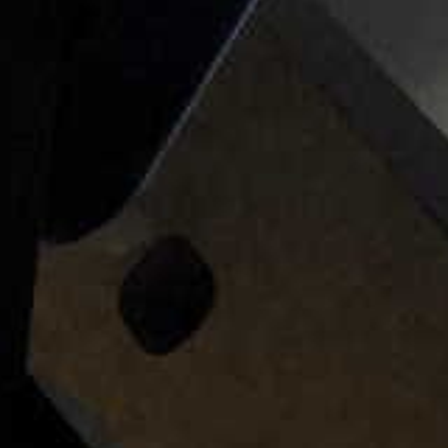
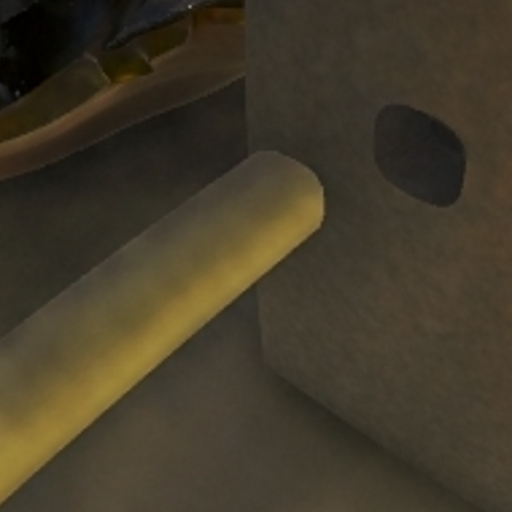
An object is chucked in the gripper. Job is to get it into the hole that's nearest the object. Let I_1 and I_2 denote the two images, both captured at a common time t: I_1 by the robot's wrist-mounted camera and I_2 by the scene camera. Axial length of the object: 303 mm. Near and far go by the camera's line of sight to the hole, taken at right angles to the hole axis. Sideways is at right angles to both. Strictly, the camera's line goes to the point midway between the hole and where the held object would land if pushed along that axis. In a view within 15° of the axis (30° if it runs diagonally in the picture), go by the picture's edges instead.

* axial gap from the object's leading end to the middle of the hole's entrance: 12.7 mm
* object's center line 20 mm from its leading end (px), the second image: (166, 284)
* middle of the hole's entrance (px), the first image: (165, 294)
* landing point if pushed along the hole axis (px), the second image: (362, 143)
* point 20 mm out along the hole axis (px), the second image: (303, 234)
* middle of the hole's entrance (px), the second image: (417, 156)
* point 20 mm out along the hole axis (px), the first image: (55, 260)
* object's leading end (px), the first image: (133, 209)
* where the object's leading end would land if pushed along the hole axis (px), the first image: (200, 232)
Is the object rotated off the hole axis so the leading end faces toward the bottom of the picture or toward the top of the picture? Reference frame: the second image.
up
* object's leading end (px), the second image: (293, 185)
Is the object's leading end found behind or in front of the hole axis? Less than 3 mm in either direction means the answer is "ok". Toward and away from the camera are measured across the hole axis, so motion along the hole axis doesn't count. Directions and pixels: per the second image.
behind
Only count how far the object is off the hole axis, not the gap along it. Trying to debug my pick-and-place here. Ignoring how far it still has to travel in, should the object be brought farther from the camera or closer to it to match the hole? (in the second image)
Closer
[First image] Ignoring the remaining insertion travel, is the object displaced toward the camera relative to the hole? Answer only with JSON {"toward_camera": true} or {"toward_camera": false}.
{"toward_camera": true}
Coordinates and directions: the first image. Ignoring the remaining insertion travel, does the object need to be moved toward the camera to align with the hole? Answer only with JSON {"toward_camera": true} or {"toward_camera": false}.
{"toward_camera": false}
